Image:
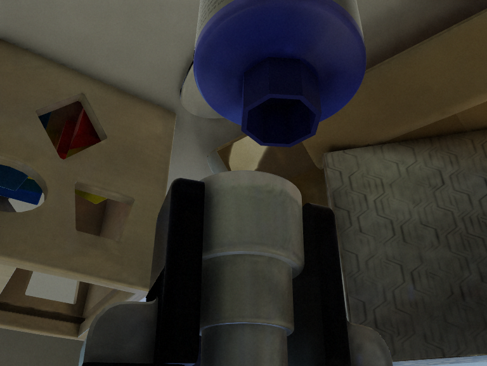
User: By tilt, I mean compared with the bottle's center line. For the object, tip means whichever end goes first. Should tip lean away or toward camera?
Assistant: away

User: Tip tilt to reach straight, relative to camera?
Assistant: 4.3° away from the camera.

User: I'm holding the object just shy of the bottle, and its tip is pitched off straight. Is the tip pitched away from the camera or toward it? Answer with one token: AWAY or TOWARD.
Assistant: TOWARD

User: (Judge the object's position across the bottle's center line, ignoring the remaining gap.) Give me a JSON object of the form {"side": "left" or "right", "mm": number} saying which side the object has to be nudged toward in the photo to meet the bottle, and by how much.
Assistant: {"side": "right", "mm": 9}

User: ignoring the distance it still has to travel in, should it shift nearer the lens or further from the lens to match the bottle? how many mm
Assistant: further from the lens, 1 mm

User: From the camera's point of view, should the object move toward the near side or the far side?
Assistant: Toward the far side.

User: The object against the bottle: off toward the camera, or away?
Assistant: toward the camera
